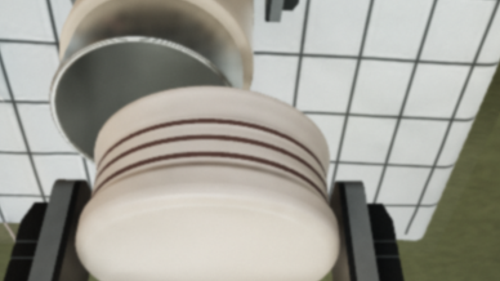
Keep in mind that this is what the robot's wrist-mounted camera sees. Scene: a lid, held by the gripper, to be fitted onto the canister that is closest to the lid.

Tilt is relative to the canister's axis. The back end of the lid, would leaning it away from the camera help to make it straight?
No
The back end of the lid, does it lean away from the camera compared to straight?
Yes
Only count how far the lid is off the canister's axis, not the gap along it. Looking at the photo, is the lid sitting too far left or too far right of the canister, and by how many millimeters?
Too far right, 20.8 mm
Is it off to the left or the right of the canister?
right
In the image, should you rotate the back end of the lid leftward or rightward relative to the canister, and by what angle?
Leftward, 2°
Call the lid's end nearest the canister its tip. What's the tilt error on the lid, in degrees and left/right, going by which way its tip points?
2° left
